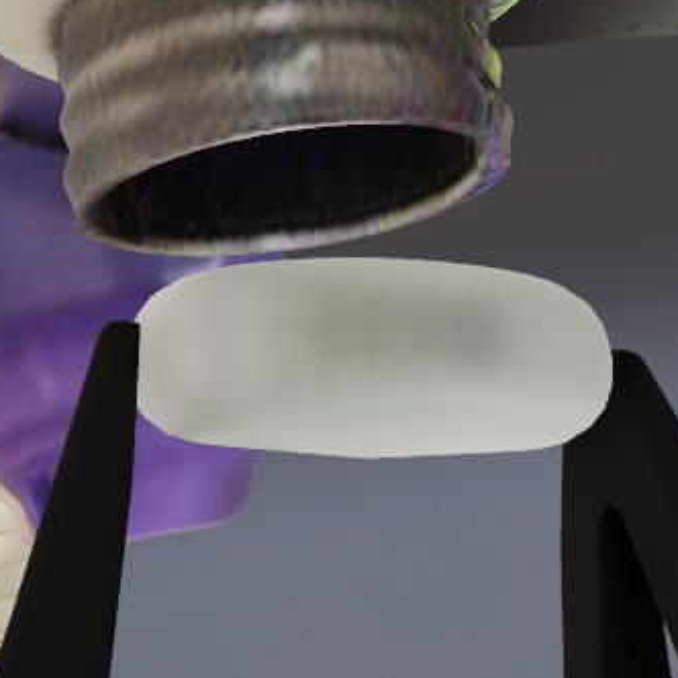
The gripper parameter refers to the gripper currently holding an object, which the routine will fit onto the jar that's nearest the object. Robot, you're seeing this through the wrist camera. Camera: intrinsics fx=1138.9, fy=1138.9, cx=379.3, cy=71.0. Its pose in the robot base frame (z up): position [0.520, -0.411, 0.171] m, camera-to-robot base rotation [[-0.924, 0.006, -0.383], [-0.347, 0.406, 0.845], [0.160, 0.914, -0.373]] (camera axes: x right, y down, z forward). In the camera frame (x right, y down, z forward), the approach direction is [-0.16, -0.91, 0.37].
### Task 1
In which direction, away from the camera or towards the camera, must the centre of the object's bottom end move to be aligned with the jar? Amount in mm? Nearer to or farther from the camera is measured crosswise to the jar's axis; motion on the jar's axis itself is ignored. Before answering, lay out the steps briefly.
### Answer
Leading end at (370, 294), jar at (298, 196)
Gap along the axis ≈ 11.3 mm
Pushed straight on, it lands at (354, 195)
Its miss has a component of 7.8 px away from the camera
Scale that way ≈ 2.53 px/mm
Offset = 7.8 / 2.53 = 3.1 mm
Answer: 3.1 mm towards

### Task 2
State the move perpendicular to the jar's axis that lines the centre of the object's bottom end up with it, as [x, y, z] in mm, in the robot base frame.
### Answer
[6.8, -0.7, 0.0]

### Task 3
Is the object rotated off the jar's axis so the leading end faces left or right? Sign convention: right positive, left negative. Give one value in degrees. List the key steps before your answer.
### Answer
Leading end at (370, 294)
10 mm back along its center line: (368, 390)
If it were straight, that would be at (385, 388)
The difference has a component of 16.9 px left
At about 9.51 px/mm, that's 16.9 / 9.51 = 1.8 mm
Its tail end leans asin(1.8 / 10) = 10° that way, so its leading end points right
Answer: 10

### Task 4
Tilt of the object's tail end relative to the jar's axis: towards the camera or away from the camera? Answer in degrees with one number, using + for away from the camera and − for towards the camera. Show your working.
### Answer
Leading end at (370, 294)
10 mm back along its center line: (368, 390)
If it were straight, that would be at (385, 388)
The difference has a component of 0.2 px away from the camera
At about 1.13 px/mm, that's 0.2 / 1.13 = 0.2 mm
Its tail end leans asin(0.2 / 10) = 1° that way, so its leading end points towards the camera
Answer: 1

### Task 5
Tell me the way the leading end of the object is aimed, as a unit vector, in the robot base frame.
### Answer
[-0.16, -0.08, -0.98]

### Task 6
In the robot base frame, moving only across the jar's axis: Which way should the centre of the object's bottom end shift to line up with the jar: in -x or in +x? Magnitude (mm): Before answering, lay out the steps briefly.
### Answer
Move right ≈ -6.1 mm, along [-0.94, -0.35, 0.00]
Move away from the camera ≈ -3.1 mm, along [-0.35, 0.94, 0.00]
x: -6.1 × -0.94 + -3.1 × -0.35 = 6.8 mm
Answer: 6.8 mm +x
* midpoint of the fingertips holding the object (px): (372, 354)
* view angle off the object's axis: 80°
